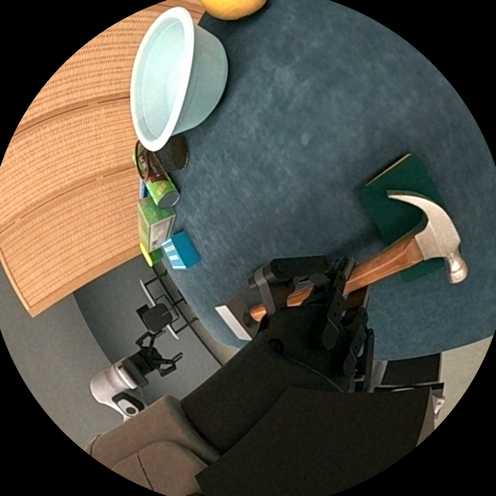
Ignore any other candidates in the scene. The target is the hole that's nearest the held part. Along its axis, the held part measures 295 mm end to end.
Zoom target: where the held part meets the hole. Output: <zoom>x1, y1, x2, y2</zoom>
<zoom>200, 260, 300, 360</zoom>
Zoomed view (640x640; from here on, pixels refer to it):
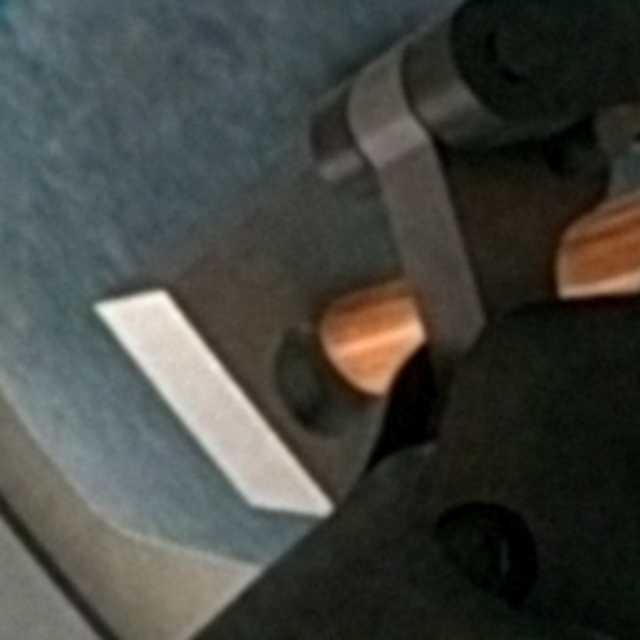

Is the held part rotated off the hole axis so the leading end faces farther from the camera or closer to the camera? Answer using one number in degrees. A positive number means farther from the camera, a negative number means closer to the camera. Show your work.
Leading end at (358, 345)
50 mm back along its center line: (467, 311)
If it were straight, that would be at (473, 331)
The difference has a component of 2.6 px closer to the camera
At about 3.41 px/mm, that's 2.6 / 3.41 = 0.8 mm
Its rear end leans asin(0.8 / 50) = 1° that way, so its leading end points farther from the camera
So: 1

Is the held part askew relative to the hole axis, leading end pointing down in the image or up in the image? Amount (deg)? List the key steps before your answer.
Leading end at (358, 345)
50 mm back along its center line: (467, 311)
If it were straight, that would be at (473, 331)
The difference has a component of 20.2 px up in the image
At about 4.22 px/mm, that's 20.2 / 4.22 = 4.8 mm
Its rear end leans asin(4.8 / 50) = 6° that way, so its leading end points down in the image
So: 6° down

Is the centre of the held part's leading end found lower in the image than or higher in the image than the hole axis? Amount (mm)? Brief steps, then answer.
Leading end at (358, 345), hole at (320, 381)
Gap along the axis ≈ 3.6 mm
Pushed straight in, it lands at (351, 346)
Its miss has a component of 32.0 px up in the image
Scale that way ≈ 3.66 px/mm
Offset = 32.0 / 3.66 = 8.7 mm
So: 8.7 mm higher

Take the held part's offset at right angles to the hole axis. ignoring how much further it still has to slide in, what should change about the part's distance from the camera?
make it closer

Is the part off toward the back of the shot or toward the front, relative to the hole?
Toward the back
